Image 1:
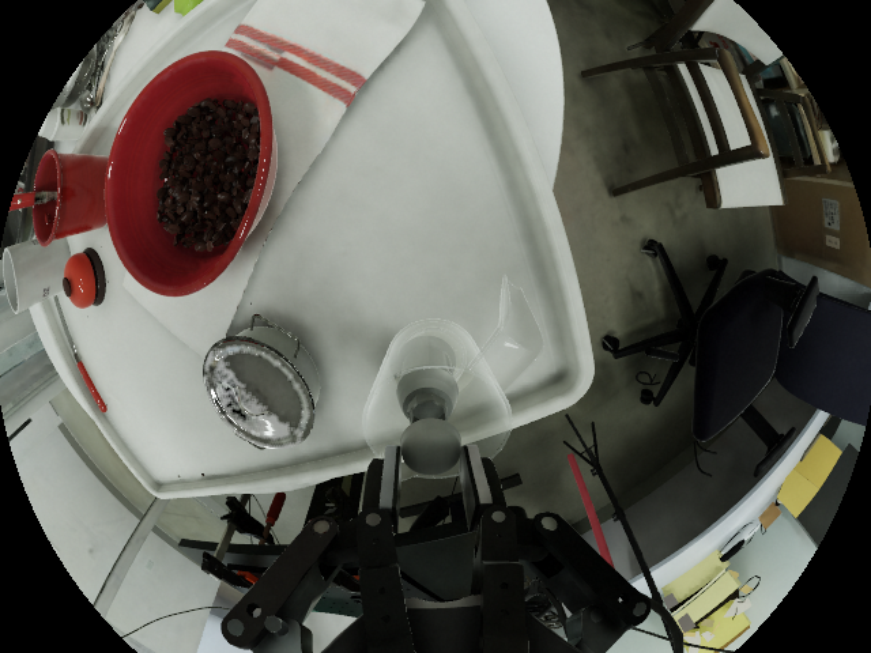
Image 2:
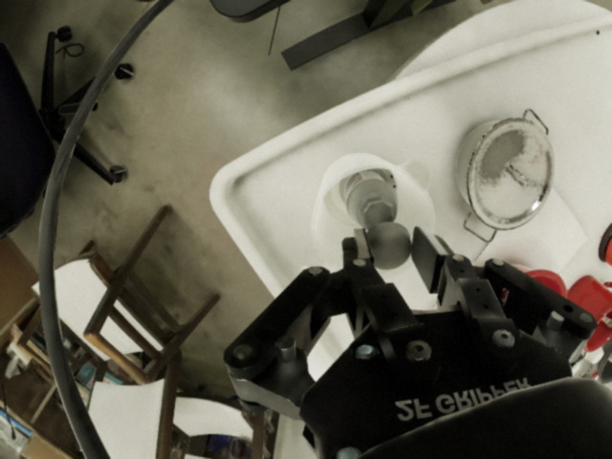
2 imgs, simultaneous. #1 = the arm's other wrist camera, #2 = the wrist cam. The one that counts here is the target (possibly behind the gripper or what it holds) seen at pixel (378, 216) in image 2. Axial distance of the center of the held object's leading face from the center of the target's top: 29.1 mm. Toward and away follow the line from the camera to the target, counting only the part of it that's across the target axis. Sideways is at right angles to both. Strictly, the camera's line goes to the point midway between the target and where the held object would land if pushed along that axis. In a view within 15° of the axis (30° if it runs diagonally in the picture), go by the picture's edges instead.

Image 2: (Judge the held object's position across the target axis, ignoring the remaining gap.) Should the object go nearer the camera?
Yes
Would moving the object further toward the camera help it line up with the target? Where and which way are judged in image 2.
Yes
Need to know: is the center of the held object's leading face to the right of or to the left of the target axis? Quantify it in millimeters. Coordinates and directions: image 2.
2.9 mm left
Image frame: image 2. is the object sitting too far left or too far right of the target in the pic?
too far left
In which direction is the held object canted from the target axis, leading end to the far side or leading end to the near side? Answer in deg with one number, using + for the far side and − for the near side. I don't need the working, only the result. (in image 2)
-7
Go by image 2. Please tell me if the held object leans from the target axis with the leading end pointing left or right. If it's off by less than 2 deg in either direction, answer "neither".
Right
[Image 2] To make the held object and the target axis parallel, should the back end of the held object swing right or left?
Right
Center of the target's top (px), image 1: (428, 416)
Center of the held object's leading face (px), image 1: (430, 443)
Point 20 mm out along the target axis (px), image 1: (428, 439)
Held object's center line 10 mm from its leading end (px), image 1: (431, 456)
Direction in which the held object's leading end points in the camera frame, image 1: [-0.06, -0.23, 0.97]
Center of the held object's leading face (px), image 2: (386, 243)
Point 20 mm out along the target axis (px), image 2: (384, 228)
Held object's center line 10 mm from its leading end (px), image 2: (389, 253)
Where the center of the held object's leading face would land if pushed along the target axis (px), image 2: (377, 223)
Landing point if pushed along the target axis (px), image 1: (429, 408)
